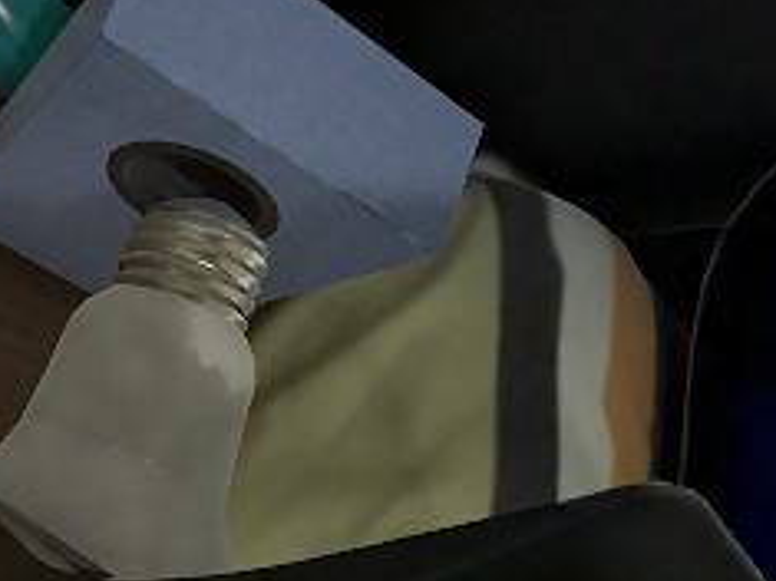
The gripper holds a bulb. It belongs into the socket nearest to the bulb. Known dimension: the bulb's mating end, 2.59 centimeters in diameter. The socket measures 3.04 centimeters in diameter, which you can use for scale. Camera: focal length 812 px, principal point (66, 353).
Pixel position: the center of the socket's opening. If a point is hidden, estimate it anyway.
(190, 196)

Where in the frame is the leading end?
(214, 207)

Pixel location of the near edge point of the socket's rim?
(203, 161)

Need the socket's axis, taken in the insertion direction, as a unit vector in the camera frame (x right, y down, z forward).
[0.39, -0.89, 0.24]

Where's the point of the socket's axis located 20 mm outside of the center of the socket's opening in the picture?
(156, 279)

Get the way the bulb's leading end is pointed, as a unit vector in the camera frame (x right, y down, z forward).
[0.36, -0.92, 0.14]

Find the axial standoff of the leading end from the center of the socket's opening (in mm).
9.7

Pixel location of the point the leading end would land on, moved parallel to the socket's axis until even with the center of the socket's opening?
(232, 164)

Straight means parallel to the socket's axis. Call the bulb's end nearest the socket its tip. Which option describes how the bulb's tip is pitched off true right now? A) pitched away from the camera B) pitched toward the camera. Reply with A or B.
B

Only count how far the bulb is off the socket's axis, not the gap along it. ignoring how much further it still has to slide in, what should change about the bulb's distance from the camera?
make it farther
